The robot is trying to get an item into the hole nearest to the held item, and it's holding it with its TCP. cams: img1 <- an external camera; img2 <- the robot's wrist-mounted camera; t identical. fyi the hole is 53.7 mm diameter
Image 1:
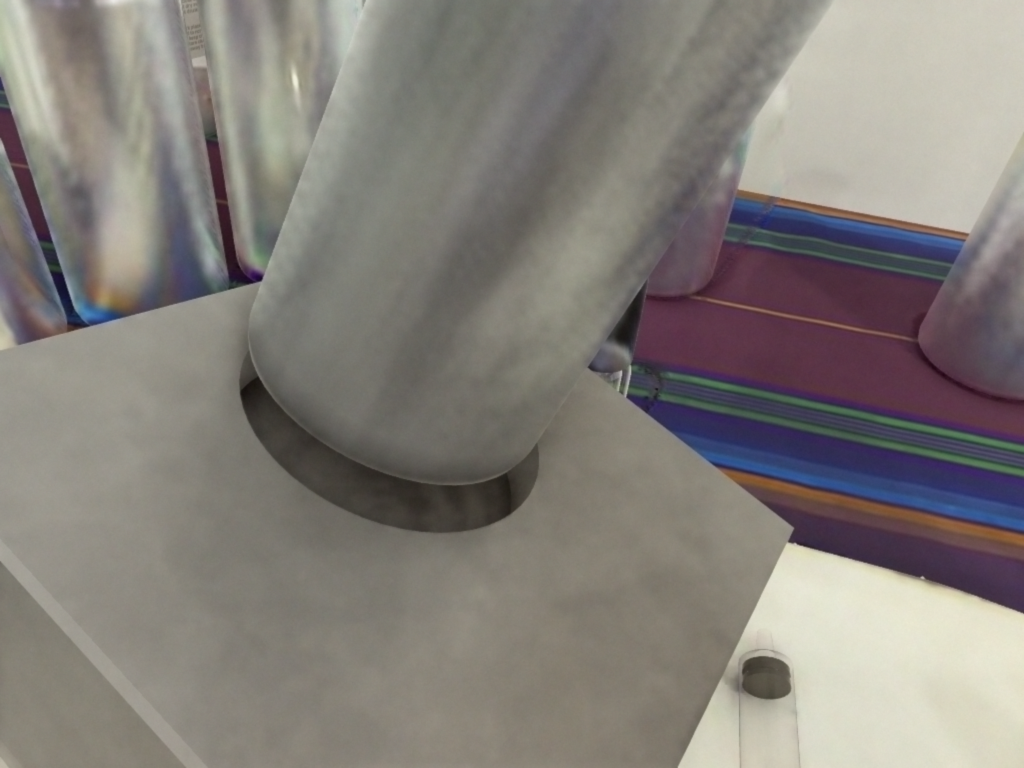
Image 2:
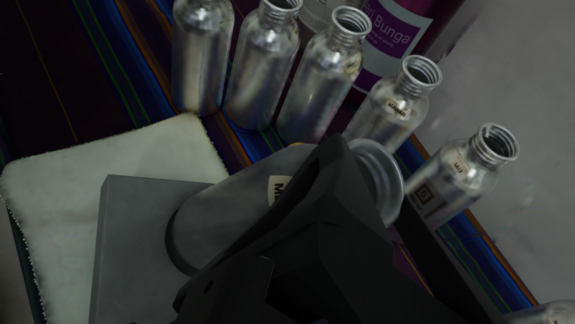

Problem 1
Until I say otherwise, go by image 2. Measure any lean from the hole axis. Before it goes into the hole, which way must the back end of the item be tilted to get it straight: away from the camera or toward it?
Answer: The back end must be tilted 2° toward the camera.
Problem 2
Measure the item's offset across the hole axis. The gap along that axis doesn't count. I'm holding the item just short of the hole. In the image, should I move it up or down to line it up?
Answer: down
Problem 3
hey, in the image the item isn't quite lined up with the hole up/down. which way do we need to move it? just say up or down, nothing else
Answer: down
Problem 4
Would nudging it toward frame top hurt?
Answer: Yes
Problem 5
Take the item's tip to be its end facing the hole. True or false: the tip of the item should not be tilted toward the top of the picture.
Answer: True
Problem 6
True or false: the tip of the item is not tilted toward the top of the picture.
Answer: False
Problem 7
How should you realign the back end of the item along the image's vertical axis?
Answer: Tilt it up
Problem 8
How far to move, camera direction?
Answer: 3.5 mm toward the camera.
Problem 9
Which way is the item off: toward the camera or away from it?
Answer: Away from the camera, 3.5 mm.
